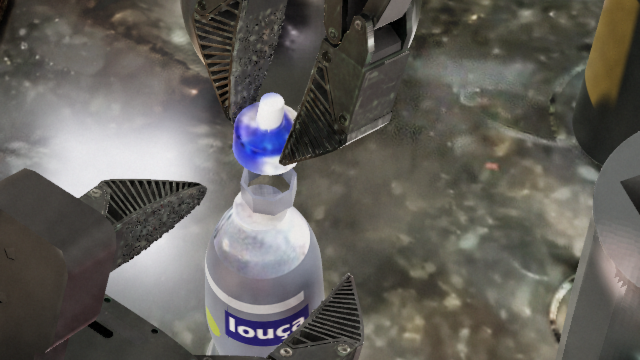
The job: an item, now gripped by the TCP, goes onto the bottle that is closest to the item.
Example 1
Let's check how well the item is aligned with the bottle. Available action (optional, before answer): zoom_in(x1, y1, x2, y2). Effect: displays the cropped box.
zoom_in(190, 80, 370, 260)
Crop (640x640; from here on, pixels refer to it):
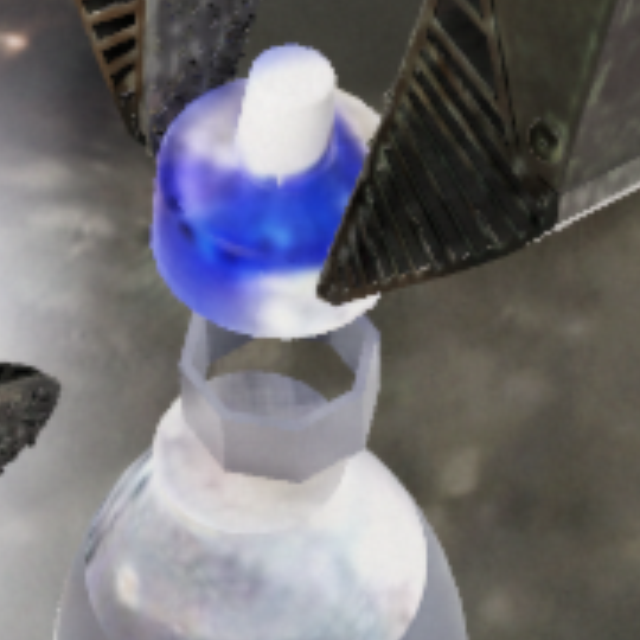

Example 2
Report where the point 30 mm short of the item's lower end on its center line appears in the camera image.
[292, 79]

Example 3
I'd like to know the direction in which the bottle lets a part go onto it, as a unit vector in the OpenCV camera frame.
[0.00, 0.56, 0.83]

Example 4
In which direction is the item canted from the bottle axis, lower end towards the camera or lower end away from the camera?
towards

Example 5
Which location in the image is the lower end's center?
[274, 245]

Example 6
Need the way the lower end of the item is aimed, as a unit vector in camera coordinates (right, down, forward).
[-0.09, 0.63, 0.77]

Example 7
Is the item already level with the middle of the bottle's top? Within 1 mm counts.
no

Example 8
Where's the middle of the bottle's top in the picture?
[278, 348]

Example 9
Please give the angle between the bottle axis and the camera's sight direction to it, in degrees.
34°

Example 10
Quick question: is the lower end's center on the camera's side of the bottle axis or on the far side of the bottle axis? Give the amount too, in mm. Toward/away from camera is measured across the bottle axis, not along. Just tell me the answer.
far side, 5.0 mm

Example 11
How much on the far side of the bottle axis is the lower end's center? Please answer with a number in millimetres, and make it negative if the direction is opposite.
5.0

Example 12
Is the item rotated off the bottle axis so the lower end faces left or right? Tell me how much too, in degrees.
left, 6°

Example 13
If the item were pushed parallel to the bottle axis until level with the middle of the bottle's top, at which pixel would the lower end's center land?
[277, 315]
